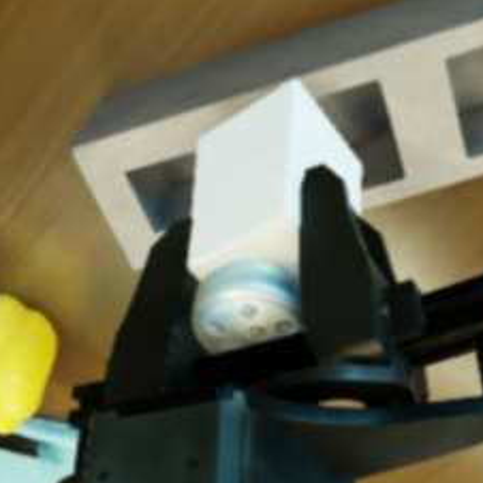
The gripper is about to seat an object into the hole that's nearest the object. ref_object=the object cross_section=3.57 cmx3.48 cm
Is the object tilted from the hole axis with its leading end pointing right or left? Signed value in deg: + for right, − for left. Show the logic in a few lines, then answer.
Leading end at (280,151)
50 mm back along its center line: (273,271)
If it were straight, that would be at (273,255)
The difference has a component of 0.5 px left
At about 4.45 px/mm, that's 0.5 / 4.45 = 0.1 mm
Its rear end leans asin(0.1 / 50) = 0° that way
Answer: 0
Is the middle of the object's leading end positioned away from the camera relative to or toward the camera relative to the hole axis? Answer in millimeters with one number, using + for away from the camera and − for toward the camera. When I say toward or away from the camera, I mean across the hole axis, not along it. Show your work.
Leading end at (280,151), hole at (338,146)
Gap along the axis ≈ 15.2 mm
Pushed straight in, it lands at (282,128)
Its miss has a component of 18.8 px toward the camera
Scale that way ≈ 2.92 px/mm
Offset = 18.8 / 2.92 = 6.4 mm
Answer: -6.4
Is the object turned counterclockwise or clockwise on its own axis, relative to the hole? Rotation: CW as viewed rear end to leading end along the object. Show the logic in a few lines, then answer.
Across its leading end, its midline runs from (231,180) to (332,120)
Matched to the hole, that would run from (223,167) to (340,135)
So it's rolled about 17° counterclockwise
Answer: counterclockwise
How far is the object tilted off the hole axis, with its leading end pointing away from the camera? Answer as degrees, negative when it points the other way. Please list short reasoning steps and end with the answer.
If it were straight, the object would be seen about 28° from end-on
It's seen about 33° from end-on
Its rear end leans 33 - 28 = 5° away from the camera, so its leading end points toward the camera
Answer: -5
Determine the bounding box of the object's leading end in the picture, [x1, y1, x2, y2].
[194, 75, 365, 218]
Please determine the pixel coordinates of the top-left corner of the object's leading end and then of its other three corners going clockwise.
(194,139), (295,75), (365,163), (267,218)
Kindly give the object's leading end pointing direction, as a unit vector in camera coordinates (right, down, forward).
[0.05, -0.47, 0.88]
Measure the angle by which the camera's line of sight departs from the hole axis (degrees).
27 deg
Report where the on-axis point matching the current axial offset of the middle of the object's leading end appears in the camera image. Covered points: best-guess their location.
(340,170)
